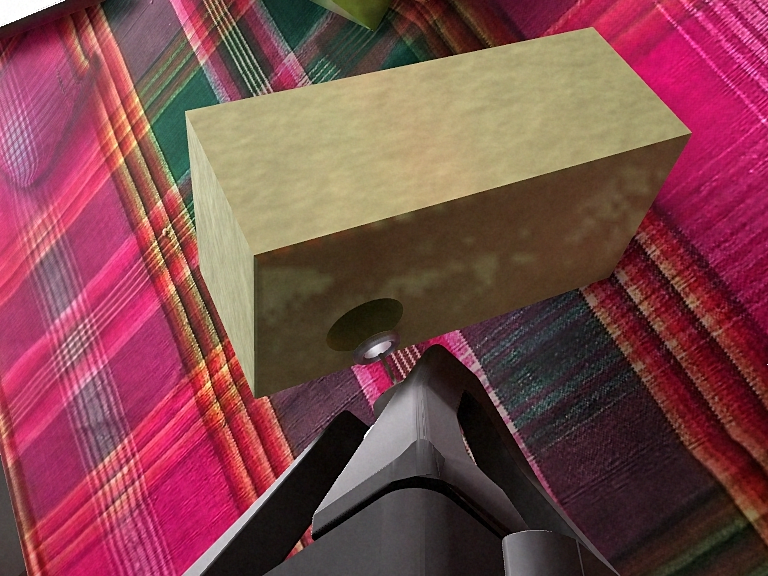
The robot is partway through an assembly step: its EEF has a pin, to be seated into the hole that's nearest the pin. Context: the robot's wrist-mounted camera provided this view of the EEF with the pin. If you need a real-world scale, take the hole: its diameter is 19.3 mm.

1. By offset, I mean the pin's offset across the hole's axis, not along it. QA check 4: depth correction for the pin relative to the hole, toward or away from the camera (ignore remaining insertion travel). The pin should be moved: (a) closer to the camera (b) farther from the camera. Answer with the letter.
a

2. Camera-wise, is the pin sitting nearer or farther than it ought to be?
farther

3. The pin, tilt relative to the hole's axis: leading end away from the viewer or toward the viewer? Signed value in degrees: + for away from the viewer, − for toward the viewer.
-6.6

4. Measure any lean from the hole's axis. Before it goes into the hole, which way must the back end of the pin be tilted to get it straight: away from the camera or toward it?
The back end must be tilted 6.6° toward the camera.
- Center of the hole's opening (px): (365, 325)
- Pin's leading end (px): (373, 341)
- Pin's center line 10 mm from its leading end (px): (393, 377)
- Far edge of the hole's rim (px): (374, 342)
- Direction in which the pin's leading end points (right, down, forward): [-0.46, -0.80, 0.39]

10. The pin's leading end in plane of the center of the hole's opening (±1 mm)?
Yes
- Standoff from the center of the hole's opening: 0.7 mm
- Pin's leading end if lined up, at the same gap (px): (366, 327)
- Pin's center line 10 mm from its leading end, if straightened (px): (391, 376)
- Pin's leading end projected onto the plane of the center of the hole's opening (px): (372, 339)
